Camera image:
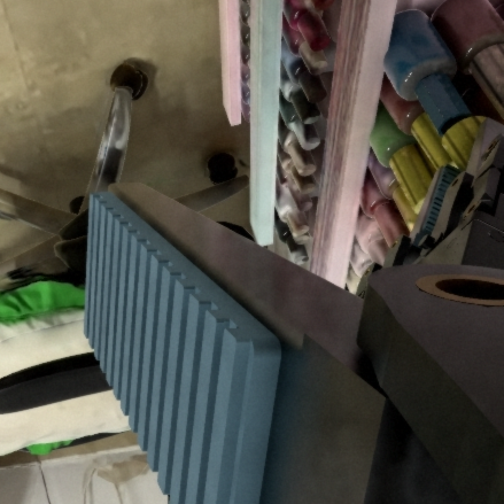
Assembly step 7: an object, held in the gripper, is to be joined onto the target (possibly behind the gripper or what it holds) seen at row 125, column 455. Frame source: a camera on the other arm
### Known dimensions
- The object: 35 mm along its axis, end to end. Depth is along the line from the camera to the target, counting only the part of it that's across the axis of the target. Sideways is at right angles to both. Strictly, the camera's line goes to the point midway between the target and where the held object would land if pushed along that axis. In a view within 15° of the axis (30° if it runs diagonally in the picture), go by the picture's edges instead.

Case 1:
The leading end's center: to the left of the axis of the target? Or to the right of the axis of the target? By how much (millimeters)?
right, 1.8 mm
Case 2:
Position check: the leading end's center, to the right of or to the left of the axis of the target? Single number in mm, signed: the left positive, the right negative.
-1.8
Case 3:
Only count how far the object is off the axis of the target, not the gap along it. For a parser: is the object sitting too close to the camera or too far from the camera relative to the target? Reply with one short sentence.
It is too far from the camera.
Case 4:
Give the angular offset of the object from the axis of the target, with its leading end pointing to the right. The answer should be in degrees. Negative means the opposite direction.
-3
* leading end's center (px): (464, 132)
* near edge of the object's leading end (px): (458, 121)
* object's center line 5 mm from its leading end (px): (469, 138)
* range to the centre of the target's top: 48.3 cm
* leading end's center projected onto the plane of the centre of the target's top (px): (460, 125)
